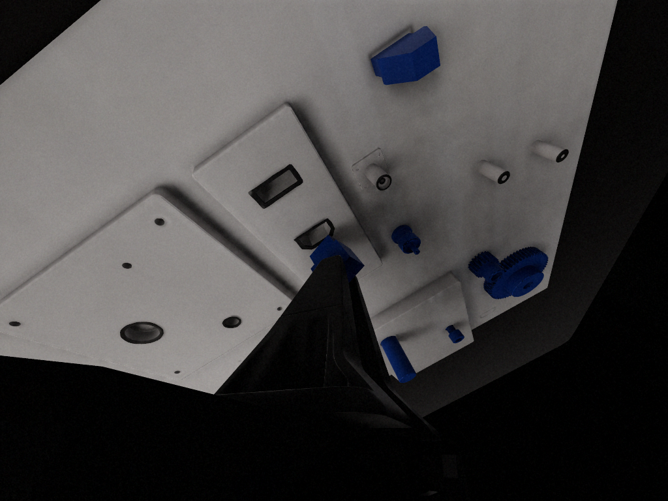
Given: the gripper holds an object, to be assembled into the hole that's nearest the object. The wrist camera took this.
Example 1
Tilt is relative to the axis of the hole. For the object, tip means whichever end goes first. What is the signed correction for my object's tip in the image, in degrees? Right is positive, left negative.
7°
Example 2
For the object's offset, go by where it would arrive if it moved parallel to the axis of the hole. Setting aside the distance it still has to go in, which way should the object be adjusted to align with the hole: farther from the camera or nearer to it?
Nearer
